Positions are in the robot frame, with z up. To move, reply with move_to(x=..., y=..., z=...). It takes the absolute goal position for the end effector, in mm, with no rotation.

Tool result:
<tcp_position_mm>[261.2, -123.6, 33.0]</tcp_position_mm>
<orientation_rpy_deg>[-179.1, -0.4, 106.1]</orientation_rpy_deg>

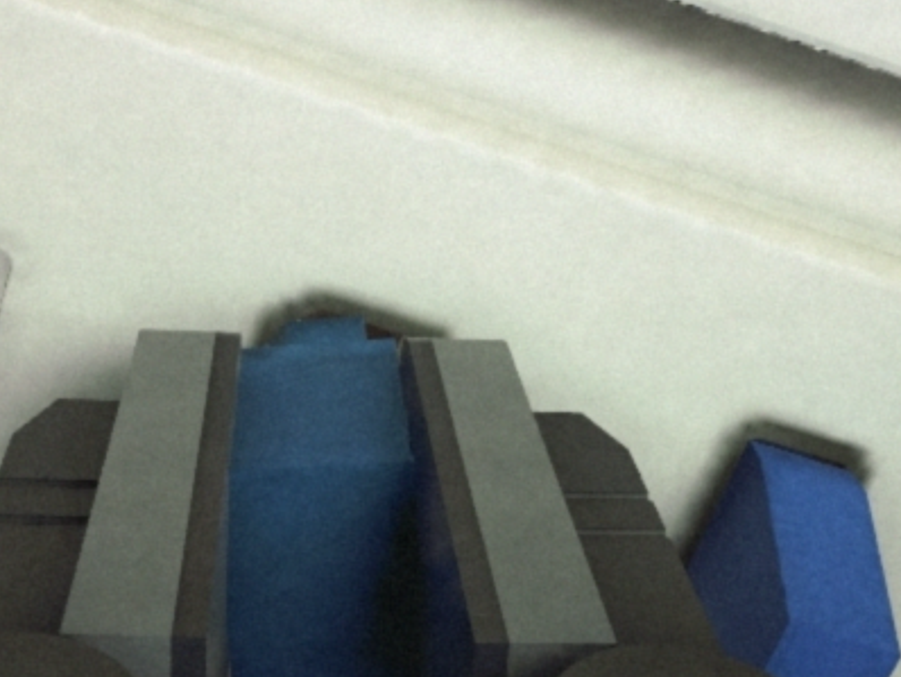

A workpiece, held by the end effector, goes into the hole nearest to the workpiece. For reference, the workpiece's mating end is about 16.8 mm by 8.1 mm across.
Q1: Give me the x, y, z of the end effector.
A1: [261.2, -123.6, 33.0]
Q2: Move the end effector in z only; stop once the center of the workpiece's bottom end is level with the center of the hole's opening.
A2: move_to(x=261.2, y=-123.6, z=32.3)
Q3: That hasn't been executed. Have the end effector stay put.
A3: move_to(x=261.2, y=-123.6, z=33.0)
